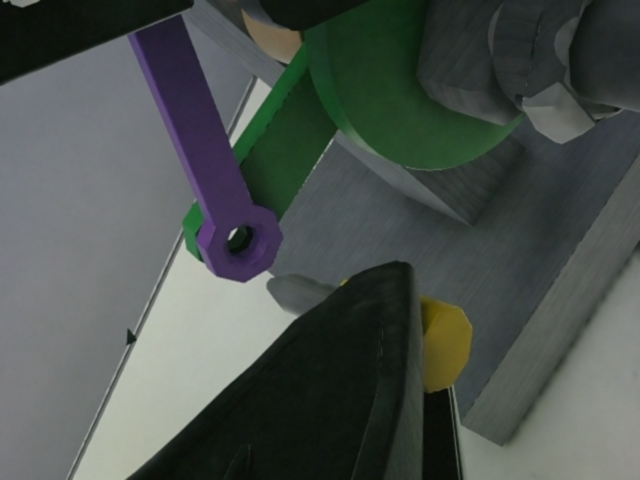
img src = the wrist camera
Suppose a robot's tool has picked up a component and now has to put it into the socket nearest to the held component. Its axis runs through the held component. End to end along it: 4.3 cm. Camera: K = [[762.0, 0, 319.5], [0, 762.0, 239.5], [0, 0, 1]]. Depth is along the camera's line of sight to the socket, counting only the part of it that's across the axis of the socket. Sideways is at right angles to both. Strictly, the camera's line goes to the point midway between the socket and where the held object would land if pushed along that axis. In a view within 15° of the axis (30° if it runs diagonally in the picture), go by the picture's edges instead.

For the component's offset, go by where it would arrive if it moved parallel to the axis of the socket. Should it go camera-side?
No.
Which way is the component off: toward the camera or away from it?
Toward the camera, 5.4 mm.
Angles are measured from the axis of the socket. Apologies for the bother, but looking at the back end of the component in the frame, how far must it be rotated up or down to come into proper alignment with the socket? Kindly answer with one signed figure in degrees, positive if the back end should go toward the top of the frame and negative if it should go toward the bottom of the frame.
-11°
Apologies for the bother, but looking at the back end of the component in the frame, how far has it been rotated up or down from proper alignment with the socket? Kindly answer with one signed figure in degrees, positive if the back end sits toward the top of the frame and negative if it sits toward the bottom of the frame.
+11°
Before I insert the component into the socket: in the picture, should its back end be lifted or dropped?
Dropped
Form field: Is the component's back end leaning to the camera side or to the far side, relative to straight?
The back end leans 4° to the far side.
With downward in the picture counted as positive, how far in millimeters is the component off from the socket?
+3.5 mm
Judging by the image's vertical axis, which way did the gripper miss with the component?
Down
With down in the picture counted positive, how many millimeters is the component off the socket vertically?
3.5 mm
